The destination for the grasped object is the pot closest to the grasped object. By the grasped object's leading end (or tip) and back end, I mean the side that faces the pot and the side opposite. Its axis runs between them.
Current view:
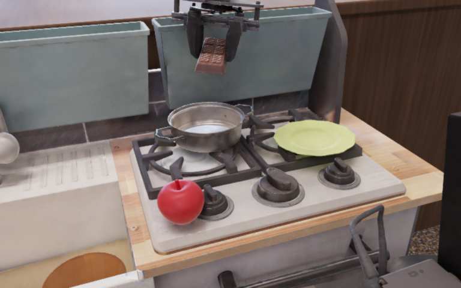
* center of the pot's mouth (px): (206,116)
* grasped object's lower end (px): (213,58)
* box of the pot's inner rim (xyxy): [168, 102, 243, 133]
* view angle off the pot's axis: 66.0°
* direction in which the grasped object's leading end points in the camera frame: [-0.06, 0.75, 0.65]
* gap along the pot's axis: 78 mm
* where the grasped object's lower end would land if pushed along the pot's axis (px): (215,120)
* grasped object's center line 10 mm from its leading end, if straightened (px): (213,50)
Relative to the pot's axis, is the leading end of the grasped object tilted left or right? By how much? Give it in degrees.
left, 3.5°
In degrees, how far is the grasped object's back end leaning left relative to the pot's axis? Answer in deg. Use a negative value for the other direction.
-3.5
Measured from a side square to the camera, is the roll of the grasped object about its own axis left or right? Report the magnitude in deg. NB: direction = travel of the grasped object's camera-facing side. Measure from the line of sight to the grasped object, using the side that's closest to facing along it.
left, 6.2°
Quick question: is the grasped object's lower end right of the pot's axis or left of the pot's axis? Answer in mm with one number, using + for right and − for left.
11
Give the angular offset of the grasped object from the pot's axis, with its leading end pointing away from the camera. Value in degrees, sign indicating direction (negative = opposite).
13.2
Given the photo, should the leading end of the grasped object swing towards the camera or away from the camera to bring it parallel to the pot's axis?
towards
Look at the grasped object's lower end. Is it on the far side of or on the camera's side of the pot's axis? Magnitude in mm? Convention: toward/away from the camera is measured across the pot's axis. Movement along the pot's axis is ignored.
Hard to tell from this view: probably between 22 mm to the camera's side and 8 mm to the camera's side. I'd look again from closer, or from another side.
